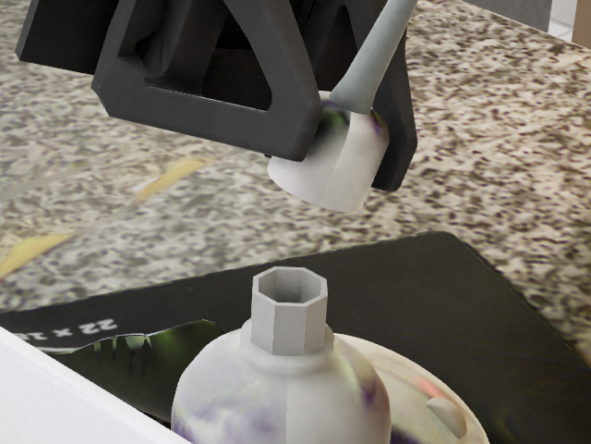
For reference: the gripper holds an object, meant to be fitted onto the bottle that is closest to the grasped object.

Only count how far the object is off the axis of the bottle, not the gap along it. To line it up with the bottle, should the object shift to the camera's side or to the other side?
the camera's side

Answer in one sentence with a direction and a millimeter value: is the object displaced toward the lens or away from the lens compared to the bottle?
It is displaced 2.3 mm away from the lens.

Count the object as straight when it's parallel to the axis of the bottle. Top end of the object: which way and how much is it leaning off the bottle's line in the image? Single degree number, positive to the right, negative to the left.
17°

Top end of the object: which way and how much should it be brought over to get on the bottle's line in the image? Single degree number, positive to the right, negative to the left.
-17°

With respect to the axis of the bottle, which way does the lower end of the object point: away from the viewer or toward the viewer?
Toward

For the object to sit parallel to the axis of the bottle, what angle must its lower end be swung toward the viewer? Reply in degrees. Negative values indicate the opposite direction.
-8

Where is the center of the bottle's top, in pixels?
(290, 285)

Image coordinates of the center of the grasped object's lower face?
(315, 186)

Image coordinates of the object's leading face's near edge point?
(316, 205)

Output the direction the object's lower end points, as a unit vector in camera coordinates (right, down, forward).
[-0.35, 0.87, 0.35]

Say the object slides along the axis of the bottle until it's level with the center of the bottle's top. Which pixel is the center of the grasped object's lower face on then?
(308, 282)

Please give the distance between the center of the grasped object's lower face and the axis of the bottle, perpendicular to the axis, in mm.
5.2 mm
